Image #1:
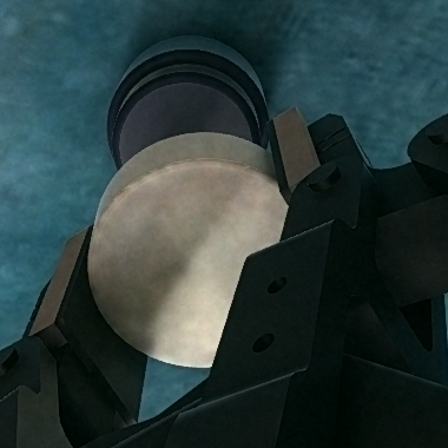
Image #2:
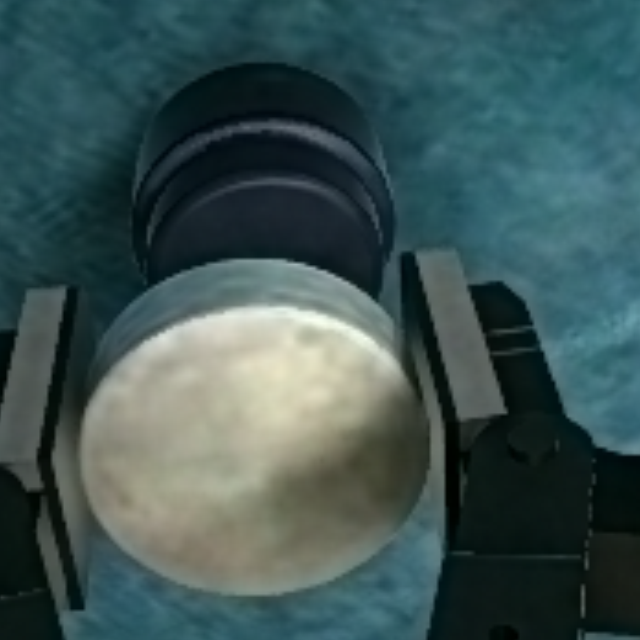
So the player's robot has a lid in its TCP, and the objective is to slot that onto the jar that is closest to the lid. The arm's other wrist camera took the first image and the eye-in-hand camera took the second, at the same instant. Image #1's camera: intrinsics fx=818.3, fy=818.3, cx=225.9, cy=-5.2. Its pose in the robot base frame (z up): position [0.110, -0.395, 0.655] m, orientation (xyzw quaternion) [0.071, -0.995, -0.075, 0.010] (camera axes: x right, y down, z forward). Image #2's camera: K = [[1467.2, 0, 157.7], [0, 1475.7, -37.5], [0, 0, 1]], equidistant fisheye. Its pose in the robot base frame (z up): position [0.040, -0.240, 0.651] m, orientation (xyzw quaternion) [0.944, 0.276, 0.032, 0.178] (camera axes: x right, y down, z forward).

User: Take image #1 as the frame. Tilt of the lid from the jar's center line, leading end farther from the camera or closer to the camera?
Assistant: closer
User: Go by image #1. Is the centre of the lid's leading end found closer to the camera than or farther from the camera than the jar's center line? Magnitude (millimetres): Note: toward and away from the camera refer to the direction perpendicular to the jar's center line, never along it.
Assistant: farther, 3.5 mm
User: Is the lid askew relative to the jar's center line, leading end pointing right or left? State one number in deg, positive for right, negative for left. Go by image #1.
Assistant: -2.5
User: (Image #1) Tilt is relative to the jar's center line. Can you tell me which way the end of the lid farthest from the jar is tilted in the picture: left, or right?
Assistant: Right
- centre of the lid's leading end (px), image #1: (203, 231)
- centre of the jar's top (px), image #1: (185, 147)
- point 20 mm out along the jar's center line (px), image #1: (182, 179)
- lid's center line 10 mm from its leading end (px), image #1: (204, 260)
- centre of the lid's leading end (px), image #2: (252, 404)
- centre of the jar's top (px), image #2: (265, 279)
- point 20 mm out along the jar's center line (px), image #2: (269, 363)
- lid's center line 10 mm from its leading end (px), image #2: (253, 451)
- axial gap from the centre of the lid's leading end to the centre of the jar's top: 35.8 mm
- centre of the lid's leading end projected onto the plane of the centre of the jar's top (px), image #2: (248, 247)
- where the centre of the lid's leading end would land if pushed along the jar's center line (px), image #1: (206, 163)
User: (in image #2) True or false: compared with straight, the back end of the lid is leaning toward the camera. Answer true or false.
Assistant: true
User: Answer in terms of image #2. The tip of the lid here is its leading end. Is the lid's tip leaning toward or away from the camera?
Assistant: It's leaning away from the camera.
